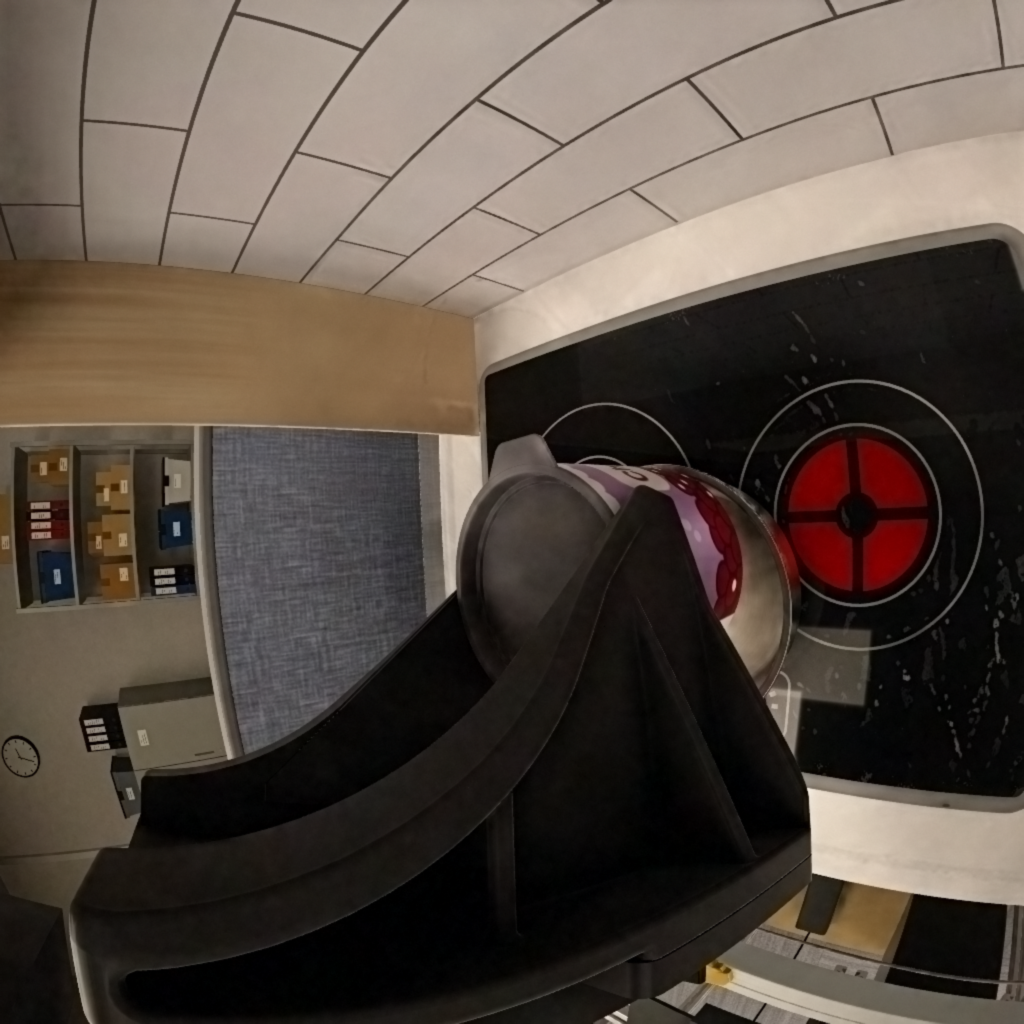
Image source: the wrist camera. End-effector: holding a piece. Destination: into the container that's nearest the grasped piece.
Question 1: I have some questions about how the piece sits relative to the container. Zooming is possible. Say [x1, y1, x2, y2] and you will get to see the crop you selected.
[444, 320, 1024, 900]
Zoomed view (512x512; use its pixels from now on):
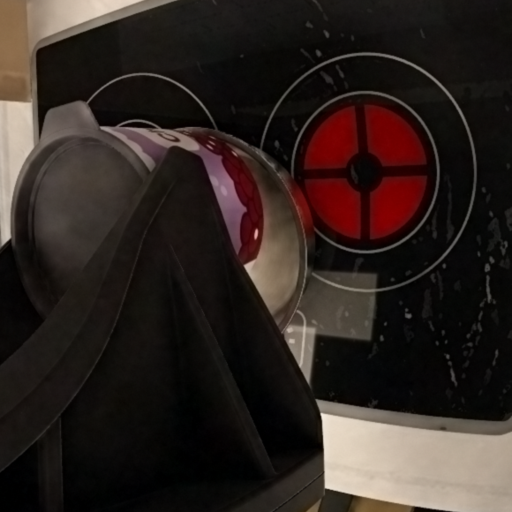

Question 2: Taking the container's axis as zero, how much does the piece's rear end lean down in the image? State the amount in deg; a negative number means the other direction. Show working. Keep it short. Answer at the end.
Leading end at (184, 217)
50 mm back along its center line: (87, 238)
If it were straight, that would be at (88, 238)
The difference has a component of 0.4 px down in the image
At about 3.51 px/mm, that's 0.4 / 3.51 = 0.1 mm
Its rear end leans asin(0.1 / 50) = 0° that way
So: 0

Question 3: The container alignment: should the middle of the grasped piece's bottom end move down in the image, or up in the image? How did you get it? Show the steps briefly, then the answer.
Leading end at (184, 217), container at (187, 253)
Gap along the axis ≈ 9.9 mm
Pushed straight in, it lands at (198, 214)
Its miss has a component of 34.1 px up in the image
Scale that way ≈ 2.56 px/mm
Offset = 34.1 / 2.56 = 13.3 mm
So: Down

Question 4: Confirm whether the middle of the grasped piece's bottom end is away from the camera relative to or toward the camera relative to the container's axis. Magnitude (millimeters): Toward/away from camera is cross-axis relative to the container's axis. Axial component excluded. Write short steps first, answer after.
Leading end at (184, 217), container at (187, 253)
Gap along the axis ≈ 9.9 mm
Pushed straight in, it lands at (198, 214)
Its miss has a component of 20.3 px toward the camera
Scale that way ≈ 2.14 px/mm
Offset = 20.3 / 2.14 = 9.5 mm
So: Toward, 9.5 mm
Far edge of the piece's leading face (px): (123, 236)
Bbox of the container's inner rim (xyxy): [101, 133, 299, 364]
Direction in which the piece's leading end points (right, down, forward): [0.75, -0.04, 0.66]
